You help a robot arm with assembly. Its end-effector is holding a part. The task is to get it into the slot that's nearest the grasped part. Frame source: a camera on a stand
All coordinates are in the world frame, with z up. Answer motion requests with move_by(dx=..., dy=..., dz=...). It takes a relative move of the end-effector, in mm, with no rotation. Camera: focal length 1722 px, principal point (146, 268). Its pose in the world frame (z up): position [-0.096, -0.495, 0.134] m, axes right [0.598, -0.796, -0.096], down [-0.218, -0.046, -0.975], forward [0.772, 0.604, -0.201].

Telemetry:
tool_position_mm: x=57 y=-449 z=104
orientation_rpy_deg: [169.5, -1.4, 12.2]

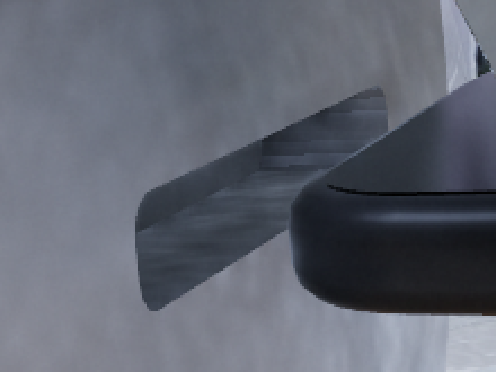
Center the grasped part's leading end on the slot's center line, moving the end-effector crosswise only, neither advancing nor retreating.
move_by(dx=6, dy=1, dz=-2)
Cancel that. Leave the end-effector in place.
move_by(dx=0, dy=0, dz=0)
